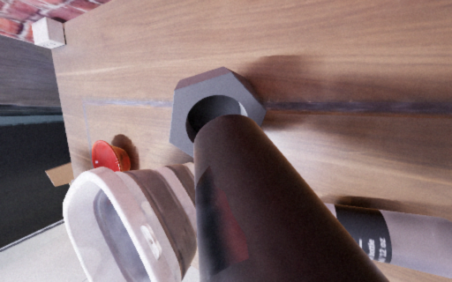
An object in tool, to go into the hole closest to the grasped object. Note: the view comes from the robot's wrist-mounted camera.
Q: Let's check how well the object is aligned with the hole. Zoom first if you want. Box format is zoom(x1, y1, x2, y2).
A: zoom(80, 12, 350, 282)
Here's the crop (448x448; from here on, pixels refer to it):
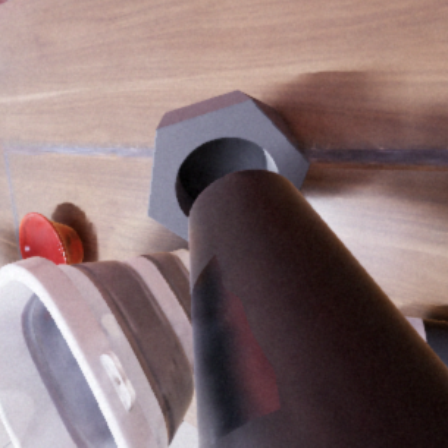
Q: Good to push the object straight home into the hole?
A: Not yet. Tilt the object's back end 2 deg left and 10 deg toward the camera, pivoting on its leading end. Shift the object 5.2 mm left and 4.5 mm toward the camera. Then slide it straight in.
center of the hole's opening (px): (229, 189)
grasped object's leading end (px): (245, 216)
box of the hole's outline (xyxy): [175, 137, 279, 232]
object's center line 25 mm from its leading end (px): (256, 245)
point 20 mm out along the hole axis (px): (232, 202)
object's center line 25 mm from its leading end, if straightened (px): (252, 240)
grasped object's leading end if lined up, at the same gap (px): (235, 213)
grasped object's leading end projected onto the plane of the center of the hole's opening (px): (237, 193)
